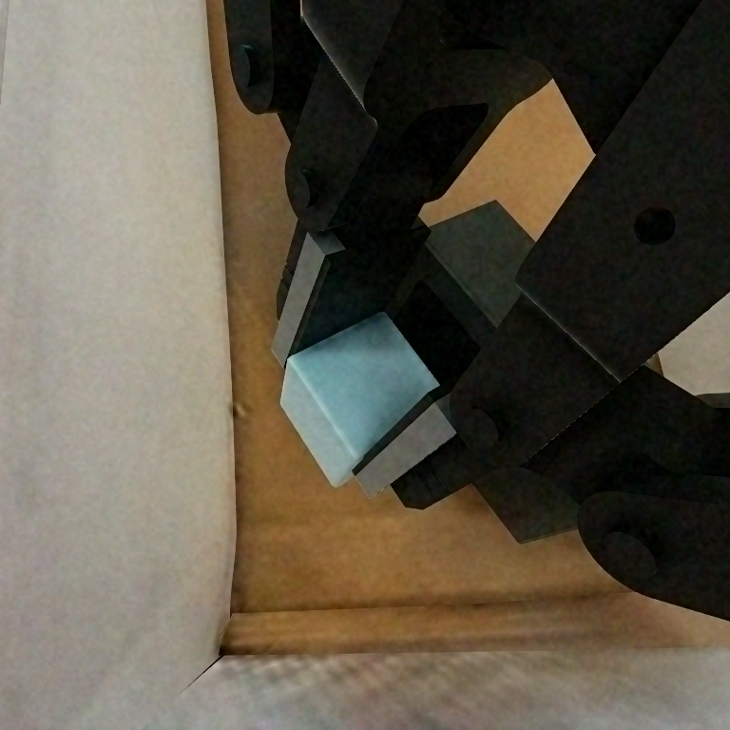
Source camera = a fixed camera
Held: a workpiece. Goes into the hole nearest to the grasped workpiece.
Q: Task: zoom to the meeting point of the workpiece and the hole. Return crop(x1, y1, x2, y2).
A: crop(220, 280, 500, 560)
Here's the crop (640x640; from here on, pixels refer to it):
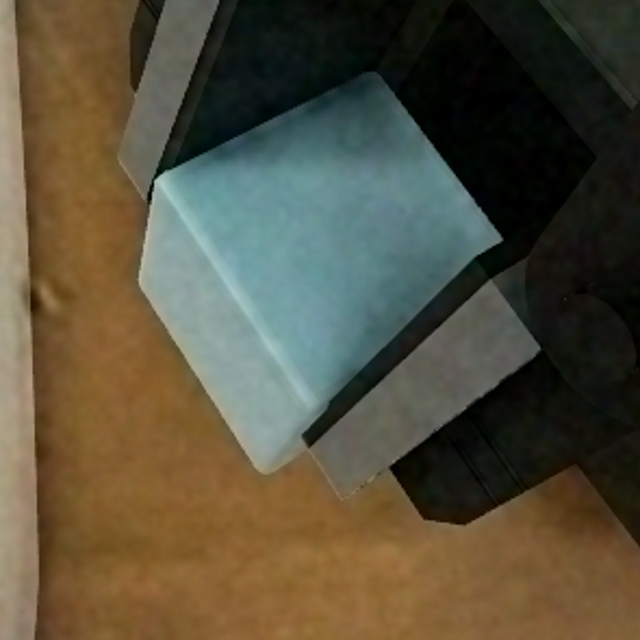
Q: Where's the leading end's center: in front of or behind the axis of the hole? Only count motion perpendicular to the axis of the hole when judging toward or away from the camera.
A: behind
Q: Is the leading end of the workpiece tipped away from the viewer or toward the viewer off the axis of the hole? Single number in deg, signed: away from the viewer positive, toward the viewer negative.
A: -5
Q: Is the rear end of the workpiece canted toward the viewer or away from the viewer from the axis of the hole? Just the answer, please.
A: away
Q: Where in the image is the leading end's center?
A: (415, 220)
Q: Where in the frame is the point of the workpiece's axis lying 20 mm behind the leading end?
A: (247, 317)
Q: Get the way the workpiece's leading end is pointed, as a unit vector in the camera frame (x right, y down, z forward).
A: [0.80, -0.44, 0.42]
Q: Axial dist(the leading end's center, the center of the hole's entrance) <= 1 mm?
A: no
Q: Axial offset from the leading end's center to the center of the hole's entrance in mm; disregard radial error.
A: 7.4 mm
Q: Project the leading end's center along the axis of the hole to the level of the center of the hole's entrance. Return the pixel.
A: (467, 188)
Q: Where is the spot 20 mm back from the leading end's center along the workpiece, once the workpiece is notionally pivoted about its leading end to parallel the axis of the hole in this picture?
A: (254, 317)
